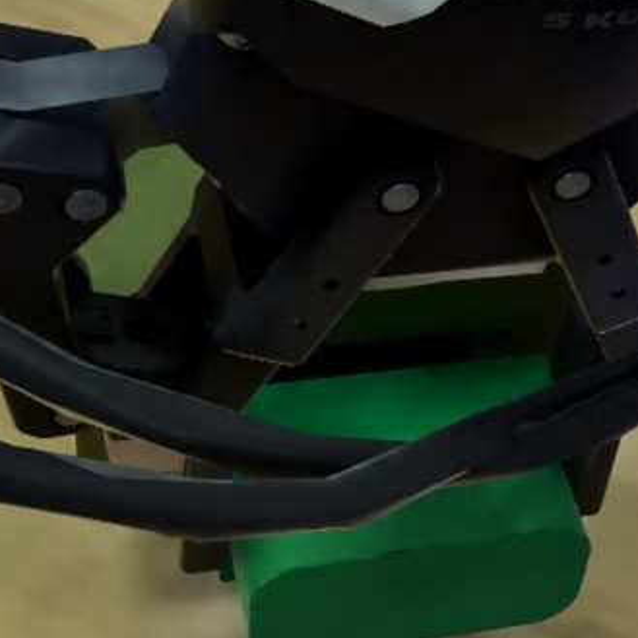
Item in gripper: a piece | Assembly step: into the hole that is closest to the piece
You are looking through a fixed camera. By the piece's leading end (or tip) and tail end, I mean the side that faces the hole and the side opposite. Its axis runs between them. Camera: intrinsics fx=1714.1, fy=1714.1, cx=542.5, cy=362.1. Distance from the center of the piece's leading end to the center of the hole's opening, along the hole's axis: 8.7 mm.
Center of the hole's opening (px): (336, 398)
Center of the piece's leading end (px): (374, 428)
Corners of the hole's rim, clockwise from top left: (162, 359), (513, 328), (487, 433), (161, 468)
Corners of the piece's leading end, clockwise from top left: (203, 390), (546, 352), (524, 461), (203, 503)
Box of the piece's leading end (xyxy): [203, 352, 546, 503]
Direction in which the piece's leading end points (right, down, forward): [-0.28, -0.72, 0.64]
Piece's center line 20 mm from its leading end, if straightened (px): (395, 516)
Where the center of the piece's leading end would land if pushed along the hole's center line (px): (364, 392)
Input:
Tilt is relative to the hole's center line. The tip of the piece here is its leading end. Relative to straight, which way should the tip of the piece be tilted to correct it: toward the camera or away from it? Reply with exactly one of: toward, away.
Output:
toward
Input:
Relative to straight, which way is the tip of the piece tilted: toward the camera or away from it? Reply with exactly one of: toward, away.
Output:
away
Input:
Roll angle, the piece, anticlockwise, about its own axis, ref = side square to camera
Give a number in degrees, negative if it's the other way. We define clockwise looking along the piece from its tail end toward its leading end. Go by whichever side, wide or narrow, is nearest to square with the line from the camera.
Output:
-15
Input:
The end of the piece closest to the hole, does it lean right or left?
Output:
It leans left.
